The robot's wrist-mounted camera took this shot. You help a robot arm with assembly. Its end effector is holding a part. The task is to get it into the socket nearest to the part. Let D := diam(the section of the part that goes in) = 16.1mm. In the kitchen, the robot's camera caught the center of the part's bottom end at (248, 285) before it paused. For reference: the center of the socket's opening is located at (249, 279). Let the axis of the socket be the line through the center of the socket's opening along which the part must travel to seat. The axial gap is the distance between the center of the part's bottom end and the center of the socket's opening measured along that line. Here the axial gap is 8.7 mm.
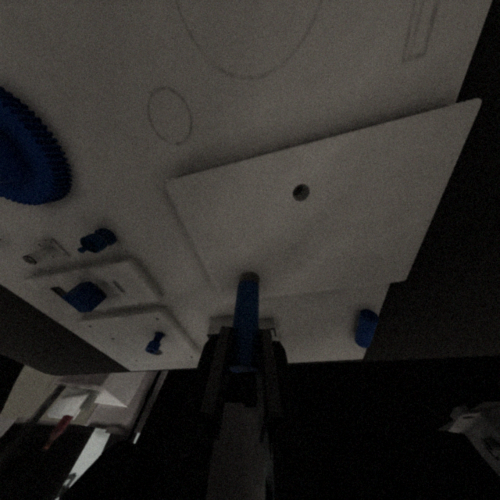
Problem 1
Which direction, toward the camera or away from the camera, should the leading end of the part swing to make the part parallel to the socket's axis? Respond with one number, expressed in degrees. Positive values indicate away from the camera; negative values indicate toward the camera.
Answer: 10
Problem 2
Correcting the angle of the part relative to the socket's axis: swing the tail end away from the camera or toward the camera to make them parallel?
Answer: Toward
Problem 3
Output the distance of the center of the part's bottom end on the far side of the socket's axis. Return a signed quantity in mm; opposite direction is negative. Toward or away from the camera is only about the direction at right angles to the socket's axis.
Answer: -2.1
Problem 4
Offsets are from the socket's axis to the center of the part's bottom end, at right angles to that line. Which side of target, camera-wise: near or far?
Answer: Near.
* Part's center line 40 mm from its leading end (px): (244, 346)
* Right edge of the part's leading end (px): (259, 286)
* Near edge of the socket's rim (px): (250, 271)
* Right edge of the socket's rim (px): (259, 280)
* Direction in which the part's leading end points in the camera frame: [0.04, -0.67, 0.74]
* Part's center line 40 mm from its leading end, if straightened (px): (244, 341)
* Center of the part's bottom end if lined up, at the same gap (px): (249, 287)
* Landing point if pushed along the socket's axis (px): (248, 277)
